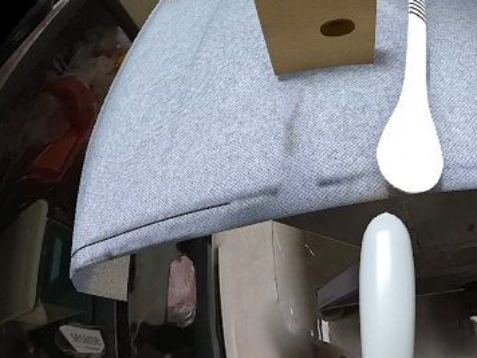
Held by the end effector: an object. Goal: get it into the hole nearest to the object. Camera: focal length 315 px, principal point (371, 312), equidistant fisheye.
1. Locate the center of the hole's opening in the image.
(337, 27)

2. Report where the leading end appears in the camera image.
(386, 212)

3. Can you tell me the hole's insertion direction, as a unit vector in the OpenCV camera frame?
[-0.13, -0.98, 0.14]

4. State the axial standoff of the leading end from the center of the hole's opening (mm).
105.7 mm

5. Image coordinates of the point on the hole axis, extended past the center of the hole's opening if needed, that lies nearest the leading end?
(362, 207)

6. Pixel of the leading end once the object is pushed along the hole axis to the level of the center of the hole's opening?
(353, 35)

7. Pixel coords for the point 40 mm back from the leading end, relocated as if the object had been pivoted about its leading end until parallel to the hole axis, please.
(404, 338)

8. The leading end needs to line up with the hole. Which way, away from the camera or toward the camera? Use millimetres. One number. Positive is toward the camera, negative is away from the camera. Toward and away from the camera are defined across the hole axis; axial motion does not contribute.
6.1

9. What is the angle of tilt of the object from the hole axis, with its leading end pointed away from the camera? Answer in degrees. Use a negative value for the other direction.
-11

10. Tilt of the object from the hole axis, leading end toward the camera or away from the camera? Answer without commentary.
Toward
